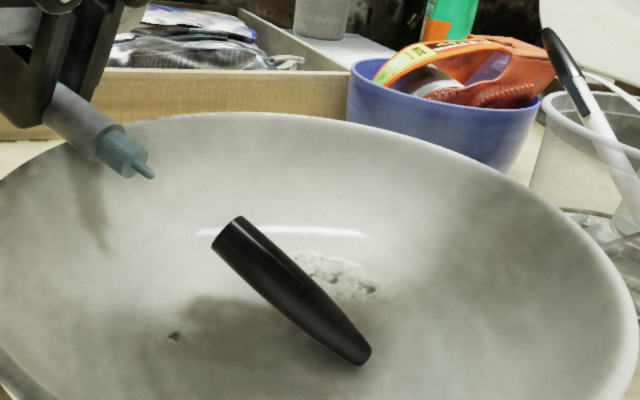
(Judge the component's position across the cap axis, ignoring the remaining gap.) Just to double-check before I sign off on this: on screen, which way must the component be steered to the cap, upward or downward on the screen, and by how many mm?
Upward, 2 mm
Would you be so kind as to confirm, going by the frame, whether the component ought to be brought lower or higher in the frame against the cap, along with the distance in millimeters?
Higher, 2 mm
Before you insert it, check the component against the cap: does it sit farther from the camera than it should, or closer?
Closer
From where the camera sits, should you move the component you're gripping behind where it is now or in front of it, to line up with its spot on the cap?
Behind
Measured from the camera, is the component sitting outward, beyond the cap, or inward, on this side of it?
Inward
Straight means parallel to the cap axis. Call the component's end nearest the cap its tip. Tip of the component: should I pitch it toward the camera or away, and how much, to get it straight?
Away, 5.2°
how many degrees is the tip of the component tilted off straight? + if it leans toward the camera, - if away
+5.2°
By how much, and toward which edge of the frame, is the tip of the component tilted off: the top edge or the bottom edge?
6.1° toward the top edge
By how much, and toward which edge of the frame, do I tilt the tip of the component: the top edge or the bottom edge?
6.1° toward the bottom edge
